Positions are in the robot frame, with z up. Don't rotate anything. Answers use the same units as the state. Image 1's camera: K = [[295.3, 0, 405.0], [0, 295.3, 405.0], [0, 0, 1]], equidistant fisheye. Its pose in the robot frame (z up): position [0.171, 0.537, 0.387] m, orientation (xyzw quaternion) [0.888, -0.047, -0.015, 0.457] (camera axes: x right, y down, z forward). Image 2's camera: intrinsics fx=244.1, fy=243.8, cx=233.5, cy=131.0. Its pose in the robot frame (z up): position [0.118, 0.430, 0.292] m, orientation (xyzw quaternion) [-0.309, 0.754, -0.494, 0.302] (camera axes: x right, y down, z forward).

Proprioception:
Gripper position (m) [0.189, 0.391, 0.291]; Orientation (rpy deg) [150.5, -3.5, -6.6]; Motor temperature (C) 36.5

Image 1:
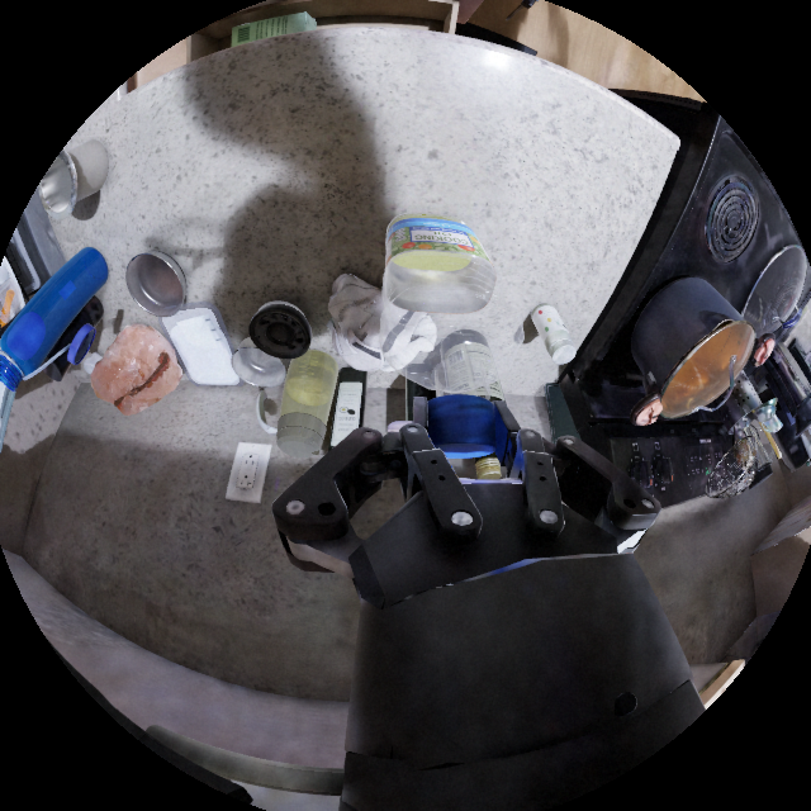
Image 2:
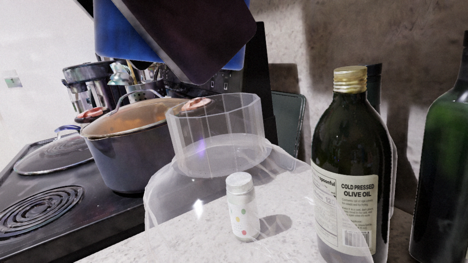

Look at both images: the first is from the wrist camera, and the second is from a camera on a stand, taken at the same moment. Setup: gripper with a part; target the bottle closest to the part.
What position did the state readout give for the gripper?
[0.189, 0.391, 0.291]
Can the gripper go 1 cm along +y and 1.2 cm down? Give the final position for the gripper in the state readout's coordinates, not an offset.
[0.189, 0.401, 0.279]
